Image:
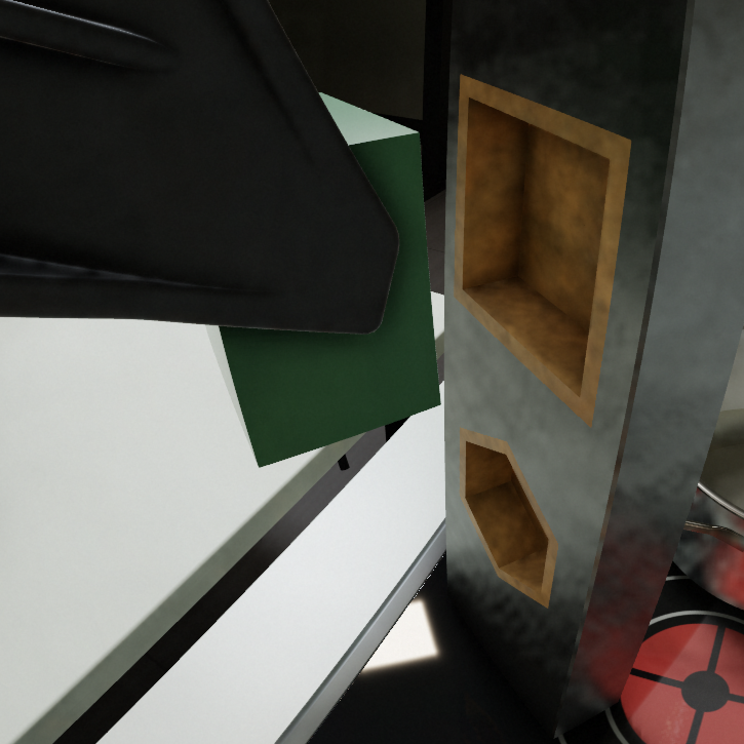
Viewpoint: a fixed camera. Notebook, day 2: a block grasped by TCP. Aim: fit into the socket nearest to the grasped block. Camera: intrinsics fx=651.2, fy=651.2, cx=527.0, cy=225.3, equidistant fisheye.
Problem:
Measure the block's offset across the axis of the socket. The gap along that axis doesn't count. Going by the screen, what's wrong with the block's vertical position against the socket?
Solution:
It's high

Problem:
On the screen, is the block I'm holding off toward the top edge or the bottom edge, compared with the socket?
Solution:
top

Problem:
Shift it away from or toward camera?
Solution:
Away

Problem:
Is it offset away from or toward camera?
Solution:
Toward

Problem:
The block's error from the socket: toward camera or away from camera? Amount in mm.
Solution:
Toward camera, 1 mm.

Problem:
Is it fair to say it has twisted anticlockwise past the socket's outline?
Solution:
Yes

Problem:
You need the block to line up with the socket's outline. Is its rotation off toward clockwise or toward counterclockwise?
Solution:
It's off toward counterclockwise.

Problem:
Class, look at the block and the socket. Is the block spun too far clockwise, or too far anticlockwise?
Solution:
anticlockwise

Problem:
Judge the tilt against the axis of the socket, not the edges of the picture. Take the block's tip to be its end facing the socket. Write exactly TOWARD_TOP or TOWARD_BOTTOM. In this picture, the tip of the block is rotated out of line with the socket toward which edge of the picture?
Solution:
TOWARD_TOP

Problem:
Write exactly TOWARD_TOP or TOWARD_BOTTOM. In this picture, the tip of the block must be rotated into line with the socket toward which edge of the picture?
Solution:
TOWARD_BOTTOM
